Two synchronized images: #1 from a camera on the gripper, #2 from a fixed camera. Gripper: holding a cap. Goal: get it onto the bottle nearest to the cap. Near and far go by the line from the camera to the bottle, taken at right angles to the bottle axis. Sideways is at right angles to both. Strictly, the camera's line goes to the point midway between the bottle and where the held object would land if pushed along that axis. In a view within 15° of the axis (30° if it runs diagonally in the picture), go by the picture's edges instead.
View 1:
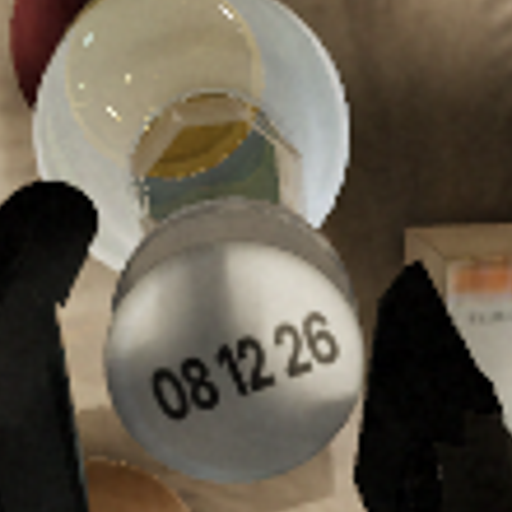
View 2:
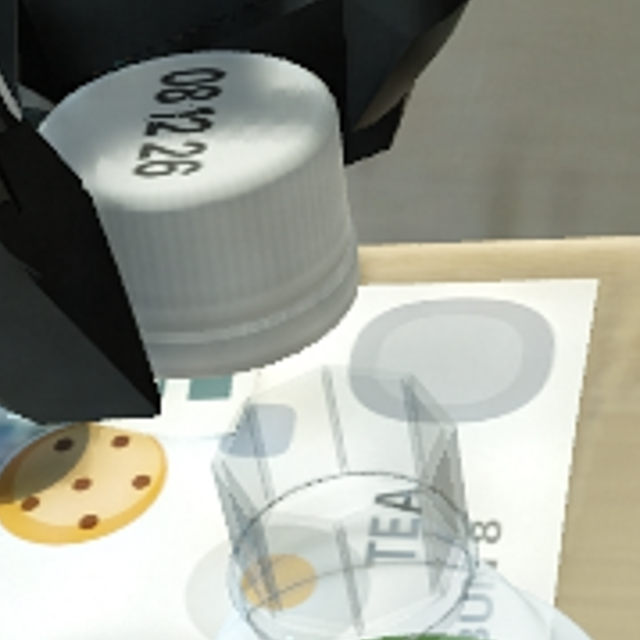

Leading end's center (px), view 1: [234, 313]
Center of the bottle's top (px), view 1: [222, 199]
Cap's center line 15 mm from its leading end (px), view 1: [235, 351]
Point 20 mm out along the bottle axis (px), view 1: [239, 232]
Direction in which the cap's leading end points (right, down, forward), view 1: [-0.04, -0.32, 0.94]
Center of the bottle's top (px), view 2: [331, 443]
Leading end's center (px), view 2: [208, 297]
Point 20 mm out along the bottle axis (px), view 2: [303, 298]
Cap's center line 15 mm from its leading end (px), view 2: [190, 170]
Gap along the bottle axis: 18 mm
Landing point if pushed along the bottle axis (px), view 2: [237, 422]
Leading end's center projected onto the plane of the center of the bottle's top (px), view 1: [221, 275]
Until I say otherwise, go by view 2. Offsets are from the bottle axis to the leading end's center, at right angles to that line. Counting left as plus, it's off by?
10 mm
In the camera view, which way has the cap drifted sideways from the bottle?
To the left
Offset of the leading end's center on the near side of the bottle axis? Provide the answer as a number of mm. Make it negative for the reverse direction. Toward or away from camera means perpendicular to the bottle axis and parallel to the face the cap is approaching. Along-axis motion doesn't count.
-7
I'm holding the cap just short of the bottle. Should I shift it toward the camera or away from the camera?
I should shift it toward the camera.
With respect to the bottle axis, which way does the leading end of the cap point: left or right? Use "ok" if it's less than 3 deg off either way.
Left
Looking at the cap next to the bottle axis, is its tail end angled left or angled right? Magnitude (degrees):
Right, 4 deg
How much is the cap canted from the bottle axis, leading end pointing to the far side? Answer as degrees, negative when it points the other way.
-5
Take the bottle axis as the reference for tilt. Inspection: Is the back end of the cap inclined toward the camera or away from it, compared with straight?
The back end is inclined 5° away from the camera.
